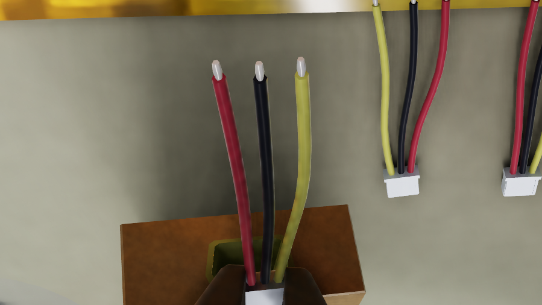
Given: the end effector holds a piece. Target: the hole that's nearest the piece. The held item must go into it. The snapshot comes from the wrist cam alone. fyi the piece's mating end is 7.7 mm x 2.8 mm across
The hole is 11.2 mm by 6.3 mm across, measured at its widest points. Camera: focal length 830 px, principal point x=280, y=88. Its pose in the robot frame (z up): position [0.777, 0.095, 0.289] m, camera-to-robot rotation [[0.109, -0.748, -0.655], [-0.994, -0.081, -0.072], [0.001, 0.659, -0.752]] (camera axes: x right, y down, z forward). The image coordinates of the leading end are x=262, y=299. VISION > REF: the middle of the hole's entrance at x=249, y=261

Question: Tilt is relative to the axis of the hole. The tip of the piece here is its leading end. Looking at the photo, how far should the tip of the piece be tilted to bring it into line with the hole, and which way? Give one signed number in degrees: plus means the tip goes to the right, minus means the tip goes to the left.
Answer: -4°
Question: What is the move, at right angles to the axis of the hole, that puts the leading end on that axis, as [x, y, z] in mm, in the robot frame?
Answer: [1.6, 2.2, -5.4]
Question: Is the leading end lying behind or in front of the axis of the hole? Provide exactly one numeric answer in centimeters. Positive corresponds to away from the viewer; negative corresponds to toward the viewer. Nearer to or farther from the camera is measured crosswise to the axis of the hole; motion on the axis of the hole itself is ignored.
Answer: -0.52
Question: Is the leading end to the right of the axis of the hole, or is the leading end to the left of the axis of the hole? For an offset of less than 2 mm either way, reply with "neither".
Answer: Right
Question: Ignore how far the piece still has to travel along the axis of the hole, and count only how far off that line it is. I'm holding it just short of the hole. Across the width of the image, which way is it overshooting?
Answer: To the right.
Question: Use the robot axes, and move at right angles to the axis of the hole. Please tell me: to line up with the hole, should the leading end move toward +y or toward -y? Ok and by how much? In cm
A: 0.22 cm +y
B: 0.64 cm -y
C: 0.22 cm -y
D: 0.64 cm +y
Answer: A
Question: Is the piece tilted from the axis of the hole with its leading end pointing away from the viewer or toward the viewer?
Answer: Toward
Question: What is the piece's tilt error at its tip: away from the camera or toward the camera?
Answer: The tip is off by 4° toward the camera.
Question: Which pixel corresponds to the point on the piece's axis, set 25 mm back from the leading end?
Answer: x=271, y=212
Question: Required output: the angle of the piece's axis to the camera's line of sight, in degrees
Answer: 23
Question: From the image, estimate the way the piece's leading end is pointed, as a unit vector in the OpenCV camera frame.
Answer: [-0.06, 0.61, 0.79]
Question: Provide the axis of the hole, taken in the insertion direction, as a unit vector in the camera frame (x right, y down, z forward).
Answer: [-0.10, 0.54, 0.84]
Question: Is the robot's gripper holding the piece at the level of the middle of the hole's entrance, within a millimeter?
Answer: Yes
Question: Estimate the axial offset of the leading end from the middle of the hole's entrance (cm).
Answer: 0.04
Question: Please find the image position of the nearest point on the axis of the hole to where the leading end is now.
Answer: x=249, y=260
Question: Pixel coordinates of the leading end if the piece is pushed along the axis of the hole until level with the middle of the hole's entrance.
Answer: x=262, y=300
